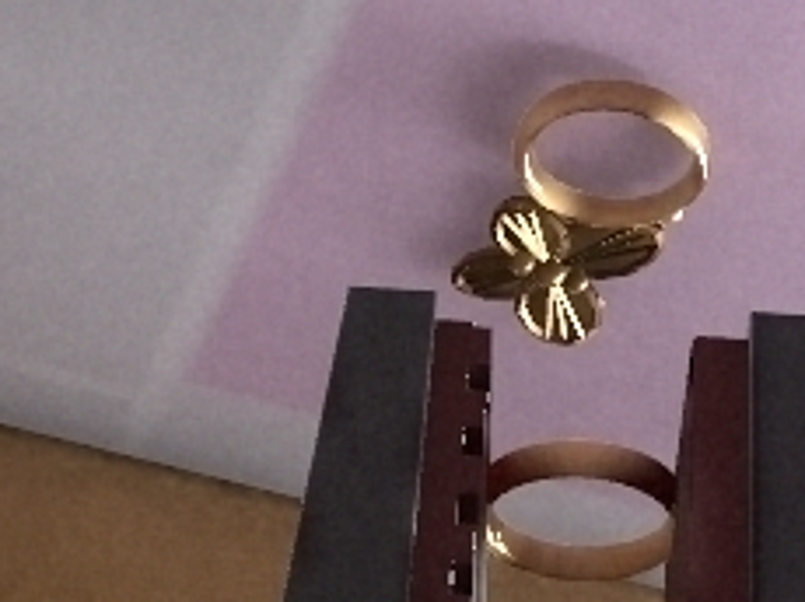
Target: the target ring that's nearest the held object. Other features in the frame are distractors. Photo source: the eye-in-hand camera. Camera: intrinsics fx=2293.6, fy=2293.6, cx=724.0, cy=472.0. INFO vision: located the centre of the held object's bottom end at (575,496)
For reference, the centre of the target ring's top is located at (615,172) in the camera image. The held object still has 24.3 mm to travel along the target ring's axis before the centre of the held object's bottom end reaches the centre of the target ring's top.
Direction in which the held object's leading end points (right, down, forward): [0.01, -0.84, 0.54]
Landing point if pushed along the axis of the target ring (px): (603,173)

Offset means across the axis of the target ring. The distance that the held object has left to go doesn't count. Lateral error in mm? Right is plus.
-0.8 mm

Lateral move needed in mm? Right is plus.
0.8 mm
